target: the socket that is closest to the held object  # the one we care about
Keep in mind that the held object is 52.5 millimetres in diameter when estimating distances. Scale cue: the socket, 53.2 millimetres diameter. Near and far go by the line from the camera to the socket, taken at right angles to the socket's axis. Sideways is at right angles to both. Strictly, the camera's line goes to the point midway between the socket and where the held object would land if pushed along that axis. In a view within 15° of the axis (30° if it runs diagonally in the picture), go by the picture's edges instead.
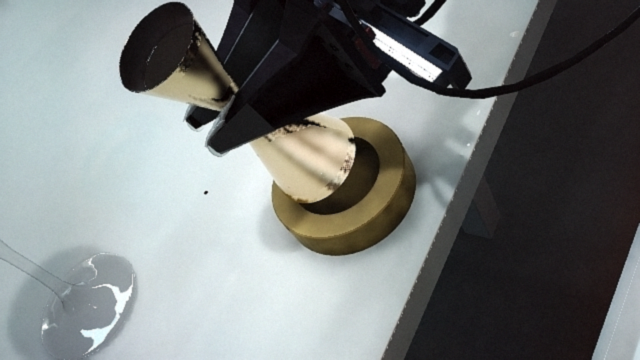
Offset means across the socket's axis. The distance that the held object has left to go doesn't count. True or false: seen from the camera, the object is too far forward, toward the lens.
False
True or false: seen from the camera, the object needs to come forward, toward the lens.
True
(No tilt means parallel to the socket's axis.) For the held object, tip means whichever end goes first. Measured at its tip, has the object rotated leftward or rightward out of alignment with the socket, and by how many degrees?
Rightward, 12°
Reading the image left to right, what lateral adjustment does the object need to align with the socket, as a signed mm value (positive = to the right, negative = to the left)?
+4 mm
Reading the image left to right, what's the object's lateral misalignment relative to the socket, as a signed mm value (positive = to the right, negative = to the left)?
-4 mm
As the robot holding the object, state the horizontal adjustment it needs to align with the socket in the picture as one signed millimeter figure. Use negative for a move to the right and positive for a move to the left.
-4 mm
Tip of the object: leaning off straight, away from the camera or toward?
Away
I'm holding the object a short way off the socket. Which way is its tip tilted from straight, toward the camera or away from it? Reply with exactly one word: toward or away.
away
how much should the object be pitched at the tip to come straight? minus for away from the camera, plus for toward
+4°
